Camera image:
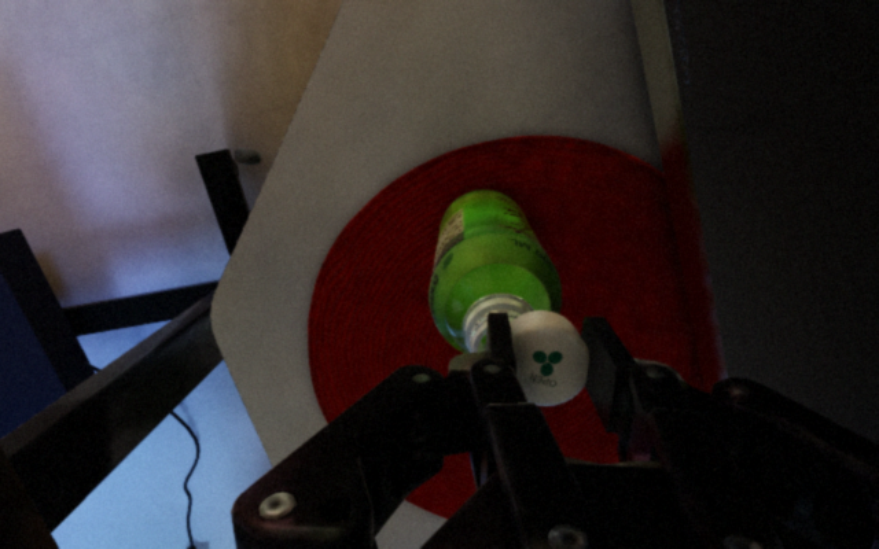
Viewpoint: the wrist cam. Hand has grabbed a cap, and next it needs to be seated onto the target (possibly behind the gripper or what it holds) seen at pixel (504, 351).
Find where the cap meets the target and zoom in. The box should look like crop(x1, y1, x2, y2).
crop(410, 200, 660, 450)
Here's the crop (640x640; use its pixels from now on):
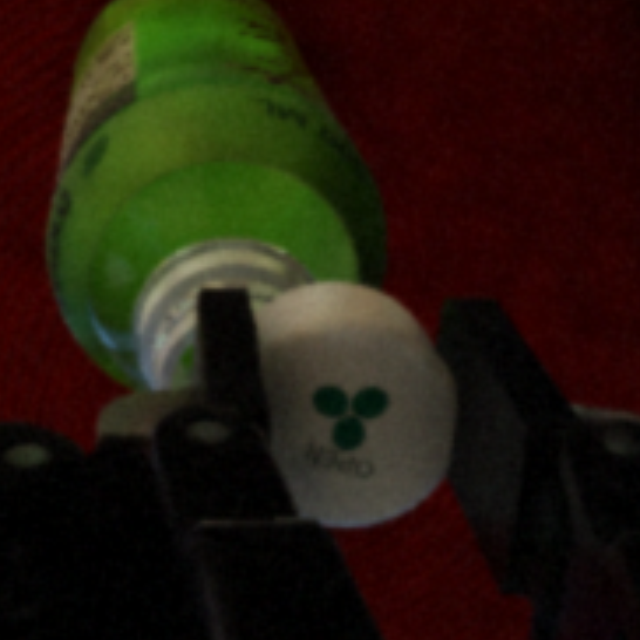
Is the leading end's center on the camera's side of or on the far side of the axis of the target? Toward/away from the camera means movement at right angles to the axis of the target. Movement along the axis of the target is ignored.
Camera's side
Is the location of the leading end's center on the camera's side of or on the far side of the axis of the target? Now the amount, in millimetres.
Camera's side, 1.1 mm
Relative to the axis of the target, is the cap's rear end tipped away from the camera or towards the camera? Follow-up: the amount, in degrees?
Towards, 6°
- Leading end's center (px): (329, 378)
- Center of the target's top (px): (240, 388)
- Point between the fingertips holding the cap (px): (337, 359)
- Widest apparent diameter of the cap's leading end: 210 px
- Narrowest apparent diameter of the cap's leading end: 193 px
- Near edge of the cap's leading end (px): (305, 282)
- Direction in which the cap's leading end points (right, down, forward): [0.05, -0.22, 0.97]
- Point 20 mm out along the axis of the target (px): (252, 458)
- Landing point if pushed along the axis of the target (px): (323, 362)
